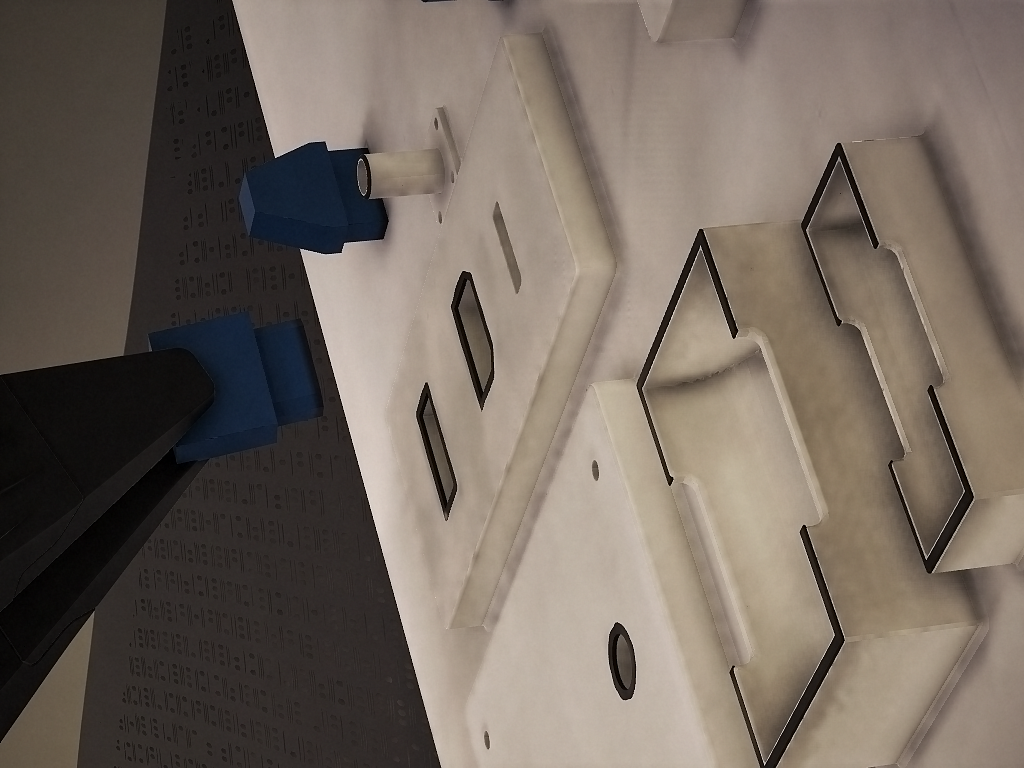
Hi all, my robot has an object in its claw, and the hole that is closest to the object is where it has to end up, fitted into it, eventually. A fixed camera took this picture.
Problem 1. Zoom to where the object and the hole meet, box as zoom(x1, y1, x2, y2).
zoom(140, 150, 540, 550)
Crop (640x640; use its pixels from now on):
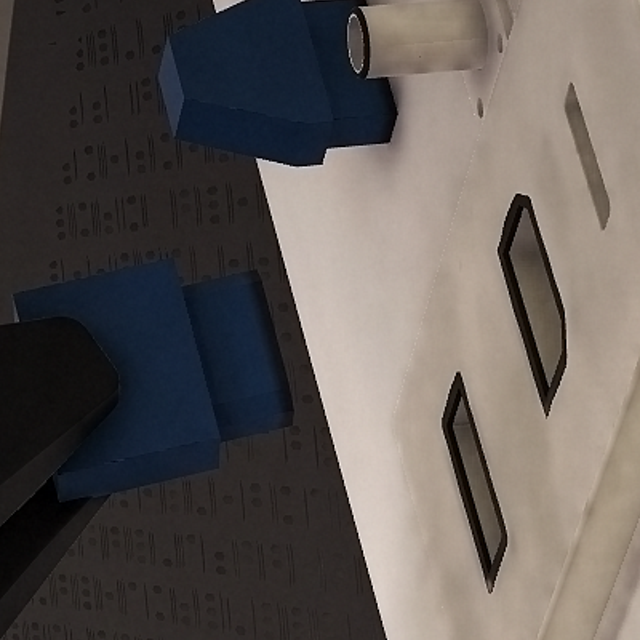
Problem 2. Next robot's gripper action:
Tilt the object's back end 7 degrees up in the image and 9 degrees toward the camera, pivoting on its leading end. Turn it 15 degrees counterclockwise, as seen from its back end. Shift the object 3 mm up in the image and 3 mm toward the camera. Then slide it straight in.
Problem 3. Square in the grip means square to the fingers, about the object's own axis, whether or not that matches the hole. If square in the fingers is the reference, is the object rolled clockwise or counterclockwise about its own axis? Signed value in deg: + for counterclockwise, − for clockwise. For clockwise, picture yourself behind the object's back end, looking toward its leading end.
-15
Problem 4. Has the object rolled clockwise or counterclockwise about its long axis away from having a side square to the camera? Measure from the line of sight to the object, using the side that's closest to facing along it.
Counterclockwise
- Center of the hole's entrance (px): (534, 295)
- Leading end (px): (275, 344)
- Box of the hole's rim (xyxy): [502, 191, 566, 399]
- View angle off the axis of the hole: 73 degrees
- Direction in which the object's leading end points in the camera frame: [0.96, -0.23, 0.15]
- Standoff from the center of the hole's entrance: 29 mm
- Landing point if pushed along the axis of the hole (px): (529, 319)
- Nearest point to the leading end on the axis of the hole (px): (279, 320)
